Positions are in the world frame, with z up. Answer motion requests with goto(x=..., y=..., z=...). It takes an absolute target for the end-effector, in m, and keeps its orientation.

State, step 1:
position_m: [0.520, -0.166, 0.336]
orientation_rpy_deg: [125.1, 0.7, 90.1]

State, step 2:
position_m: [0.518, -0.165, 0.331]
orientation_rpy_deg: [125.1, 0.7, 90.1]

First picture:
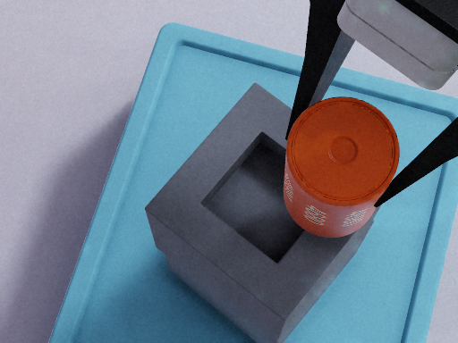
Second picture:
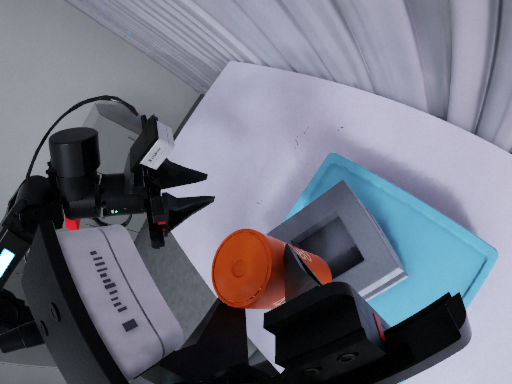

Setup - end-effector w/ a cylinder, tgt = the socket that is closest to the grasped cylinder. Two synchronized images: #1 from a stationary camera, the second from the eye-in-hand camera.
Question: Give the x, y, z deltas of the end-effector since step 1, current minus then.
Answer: [-0.002, 0.001, -0.005]
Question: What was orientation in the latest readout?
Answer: [125.1, 0.7, 90.1]
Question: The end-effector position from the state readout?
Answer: [0.518, -0.165, 0.331]
